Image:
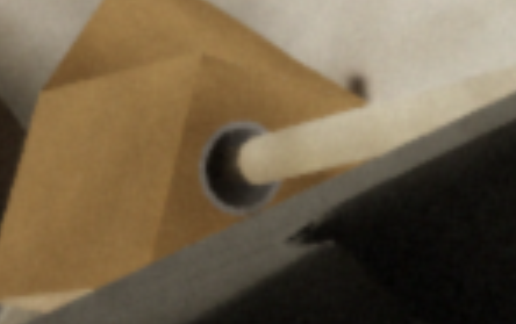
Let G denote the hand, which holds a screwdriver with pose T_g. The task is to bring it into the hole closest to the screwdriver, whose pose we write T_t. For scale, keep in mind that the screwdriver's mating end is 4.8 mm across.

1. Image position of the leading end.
(222, 170)
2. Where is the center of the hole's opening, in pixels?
(242, 167)
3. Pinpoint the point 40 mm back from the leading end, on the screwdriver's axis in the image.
(465, 106)
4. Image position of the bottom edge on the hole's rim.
(246, 207)
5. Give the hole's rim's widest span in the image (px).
81 px
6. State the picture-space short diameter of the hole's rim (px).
71 px
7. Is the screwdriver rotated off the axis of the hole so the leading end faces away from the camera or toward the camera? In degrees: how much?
0°
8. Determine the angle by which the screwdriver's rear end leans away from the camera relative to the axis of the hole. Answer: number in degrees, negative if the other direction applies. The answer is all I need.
0
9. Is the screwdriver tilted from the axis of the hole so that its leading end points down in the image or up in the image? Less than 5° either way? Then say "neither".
neither
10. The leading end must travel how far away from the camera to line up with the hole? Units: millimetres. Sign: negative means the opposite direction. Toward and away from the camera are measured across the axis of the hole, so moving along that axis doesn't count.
3
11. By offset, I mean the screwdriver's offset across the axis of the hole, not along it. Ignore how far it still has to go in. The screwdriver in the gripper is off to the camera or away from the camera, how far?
To the camera, 3 mm.
